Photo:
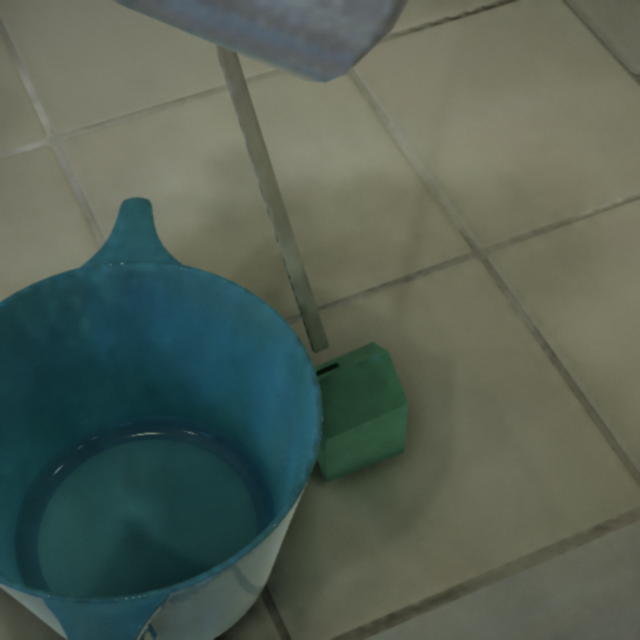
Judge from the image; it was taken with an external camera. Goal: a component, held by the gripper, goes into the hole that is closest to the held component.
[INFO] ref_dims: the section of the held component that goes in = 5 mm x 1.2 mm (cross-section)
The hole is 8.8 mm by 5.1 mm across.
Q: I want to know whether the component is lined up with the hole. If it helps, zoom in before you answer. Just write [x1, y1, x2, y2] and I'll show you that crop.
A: [240, 240, 420, 420]
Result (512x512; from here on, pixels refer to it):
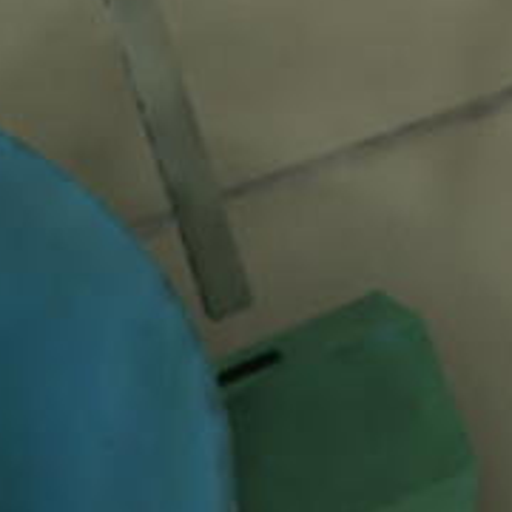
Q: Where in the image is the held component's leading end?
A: [232, 312]
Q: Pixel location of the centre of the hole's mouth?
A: [241, 370]
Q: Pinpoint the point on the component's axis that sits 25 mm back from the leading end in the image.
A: [159, 79]
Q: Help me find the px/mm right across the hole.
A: 10.2
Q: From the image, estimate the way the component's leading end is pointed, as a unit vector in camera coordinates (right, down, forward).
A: [0.28, 0.90, 0.34]
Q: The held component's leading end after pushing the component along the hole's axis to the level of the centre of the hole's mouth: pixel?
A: [251, 362]
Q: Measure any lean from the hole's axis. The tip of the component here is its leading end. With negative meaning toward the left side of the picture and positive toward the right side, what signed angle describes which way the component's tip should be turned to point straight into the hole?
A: +3.7°
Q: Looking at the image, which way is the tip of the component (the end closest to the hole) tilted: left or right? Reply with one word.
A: left
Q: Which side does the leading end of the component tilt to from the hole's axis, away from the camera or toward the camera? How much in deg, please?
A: away, 7.4 deg
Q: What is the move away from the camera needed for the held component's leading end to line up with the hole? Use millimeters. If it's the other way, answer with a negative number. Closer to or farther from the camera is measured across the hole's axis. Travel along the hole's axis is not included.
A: -1.3
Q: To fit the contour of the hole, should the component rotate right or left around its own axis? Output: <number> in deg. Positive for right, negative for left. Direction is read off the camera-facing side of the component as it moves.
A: -6.9
